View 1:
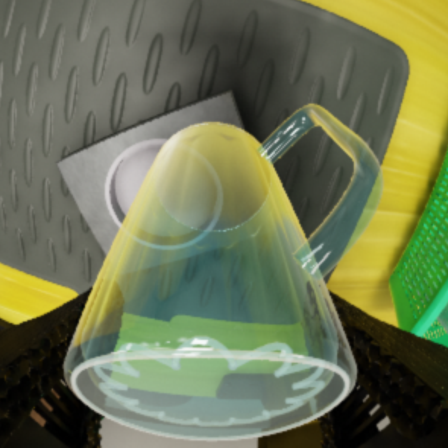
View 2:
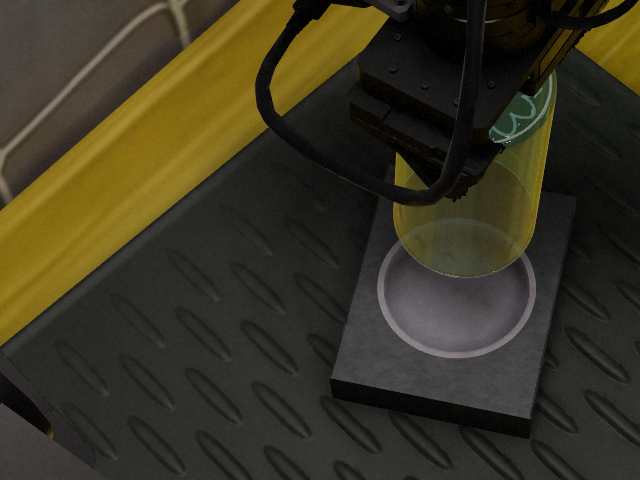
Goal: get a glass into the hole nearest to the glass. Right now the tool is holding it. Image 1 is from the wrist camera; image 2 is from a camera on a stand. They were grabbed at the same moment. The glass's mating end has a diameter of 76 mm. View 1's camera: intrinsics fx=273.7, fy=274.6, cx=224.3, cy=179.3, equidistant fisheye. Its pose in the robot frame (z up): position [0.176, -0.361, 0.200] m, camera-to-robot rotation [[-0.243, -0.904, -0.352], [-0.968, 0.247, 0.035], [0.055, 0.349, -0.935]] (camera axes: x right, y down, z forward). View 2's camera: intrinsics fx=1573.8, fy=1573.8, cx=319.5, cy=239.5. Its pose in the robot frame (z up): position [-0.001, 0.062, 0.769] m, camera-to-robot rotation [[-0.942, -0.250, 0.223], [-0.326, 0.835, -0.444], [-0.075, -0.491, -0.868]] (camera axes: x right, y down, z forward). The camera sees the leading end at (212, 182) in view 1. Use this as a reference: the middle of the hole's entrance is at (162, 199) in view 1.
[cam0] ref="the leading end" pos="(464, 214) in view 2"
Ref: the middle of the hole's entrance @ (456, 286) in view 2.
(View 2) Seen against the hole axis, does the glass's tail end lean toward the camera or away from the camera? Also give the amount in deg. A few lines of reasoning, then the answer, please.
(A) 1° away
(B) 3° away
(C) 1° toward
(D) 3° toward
Leading end at (464, 214)
20 mm back along its center line: (466, 196)
If it were straight, that would be at (464, 195)
The difference has a component of 1.8 px toward the camera
At about 1.64 px/mm, that's 1.8 / 1.64 = 1.1 mm
Its tail end leans asin(1.1 / 20) = 3° that way, so its leading end points away from the camera
=> D
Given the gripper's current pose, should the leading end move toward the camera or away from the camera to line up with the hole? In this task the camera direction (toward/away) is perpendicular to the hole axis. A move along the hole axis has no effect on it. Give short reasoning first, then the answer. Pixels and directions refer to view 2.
View 2: leading end at (464, 214), hole at (456, 286)
View 1: leading end at (212, 182), hole at (162, 199)
Let g be the gap along the axis, d the offset away from view 2's camera, and s the offset to the right in view 2
s ≈ 4.0 mm
In view 2 it looks 38.5 mm out along the axis: 0.46 g + 0.89 d = 38.5
In view 1 it looks -20.9 mm out along the axis: 0.44 g - 0.73 d + 0.53 s = -20.9
Solving: g = 10.5 mm, d = 37.8 mm
=> Toward
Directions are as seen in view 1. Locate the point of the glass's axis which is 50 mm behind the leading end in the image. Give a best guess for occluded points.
(211, 227)
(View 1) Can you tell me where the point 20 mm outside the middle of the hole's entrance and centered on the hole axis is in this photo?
(157, 212)
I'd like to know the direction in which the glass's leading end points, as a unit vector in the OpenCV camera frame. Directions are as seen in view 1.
[-0.03, -0.41, 0.91]
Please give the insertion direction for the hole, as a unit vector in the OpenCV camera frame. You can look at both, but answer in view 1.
[-0.05, -0.35, 0.94]
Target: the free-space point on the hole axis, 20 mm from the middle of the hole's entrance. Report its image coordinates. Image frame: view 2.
(456, 268)
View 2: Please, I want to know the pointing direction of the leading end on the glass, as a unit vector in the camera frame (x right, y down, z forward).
[0.03, 0.44, 0.90]
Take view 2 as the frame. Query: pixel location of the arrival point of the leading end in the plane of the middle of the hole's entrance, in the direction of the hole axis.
(464, 224)
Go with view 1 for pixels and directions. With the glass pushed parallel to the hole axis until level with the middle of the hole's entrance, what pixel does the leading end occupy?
(212, 176)
